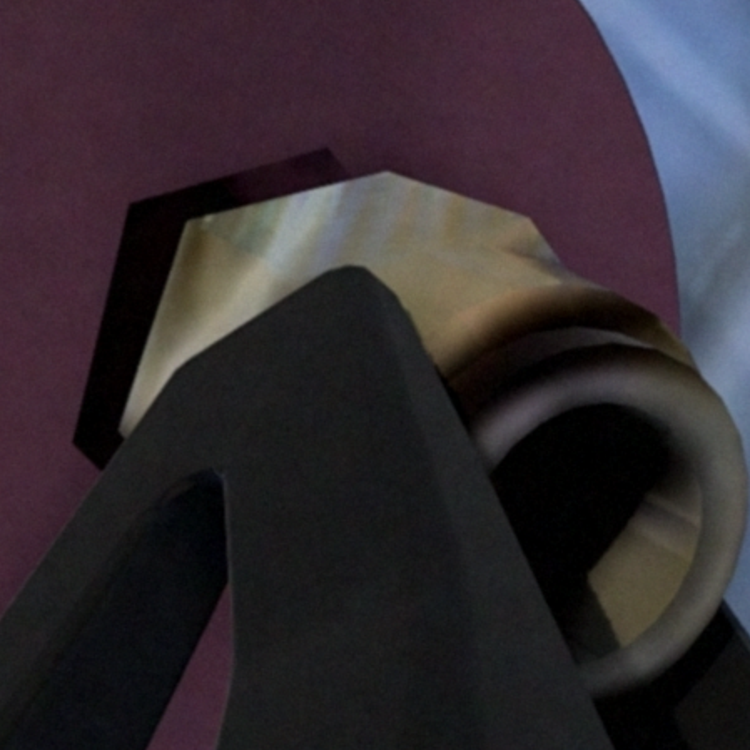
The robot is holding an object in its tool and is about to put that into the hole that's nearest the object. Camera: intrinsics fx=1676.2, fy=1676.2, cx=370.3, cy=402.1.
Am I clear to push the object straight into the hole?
No. Tilt the object's tail end 11.9° up in the image and 7.2° away from the camera, pivoting on its leading end. Then push it straight in.

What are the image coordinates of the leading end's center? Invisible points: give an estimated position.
(317, 372)

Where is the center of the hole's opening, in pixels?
(276, 368)

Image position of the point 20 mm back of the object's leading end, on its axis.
(449, 453)

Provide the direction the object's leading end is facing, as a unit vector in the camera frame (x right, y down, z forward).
[-0.43, -0.26, 0.87]

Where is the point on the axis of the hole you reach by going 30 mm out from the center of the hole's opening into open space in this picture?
(538, 393)

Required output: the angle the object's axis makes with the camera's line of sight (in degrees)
28.0

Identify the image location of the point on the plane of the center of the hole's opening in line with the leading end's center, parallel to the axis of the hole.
(274, 368)

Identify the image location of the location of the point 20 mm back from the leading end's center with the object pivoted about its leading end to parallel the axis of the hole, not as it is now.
(493, 389)

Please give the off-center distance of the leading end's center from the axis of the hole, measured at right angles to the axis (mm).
0.2
